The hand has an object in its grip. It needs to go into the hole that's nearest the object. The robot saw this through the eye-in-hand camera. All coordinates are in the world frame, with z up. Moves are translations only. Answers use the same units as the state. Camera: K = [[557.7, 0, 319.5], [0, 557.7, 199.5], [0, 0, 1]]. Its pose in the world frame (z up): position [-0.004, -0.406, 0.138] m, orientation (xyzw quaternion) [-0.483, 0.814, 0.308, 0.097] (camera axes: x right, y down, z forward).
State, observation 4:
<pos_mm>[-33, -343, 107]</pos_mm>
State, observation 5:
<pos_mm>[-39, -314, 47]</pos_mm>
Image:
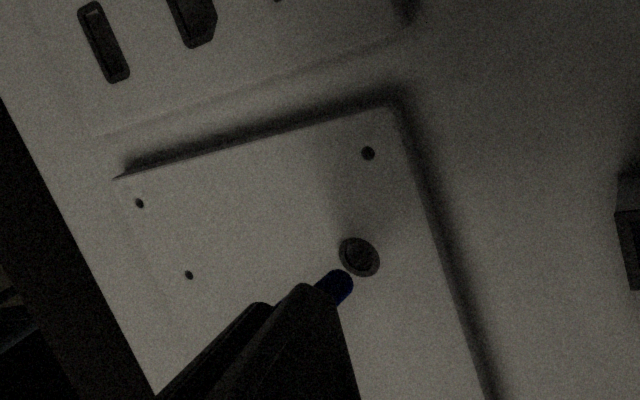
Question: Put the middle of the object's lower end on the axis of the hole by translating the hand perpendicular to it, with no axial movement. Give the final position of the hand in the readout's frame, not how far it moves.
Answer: [-37, -317, 47]
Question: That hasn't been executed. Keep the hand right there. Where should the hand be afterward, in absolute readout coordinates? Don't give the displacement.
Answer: [-39, -314, 47]
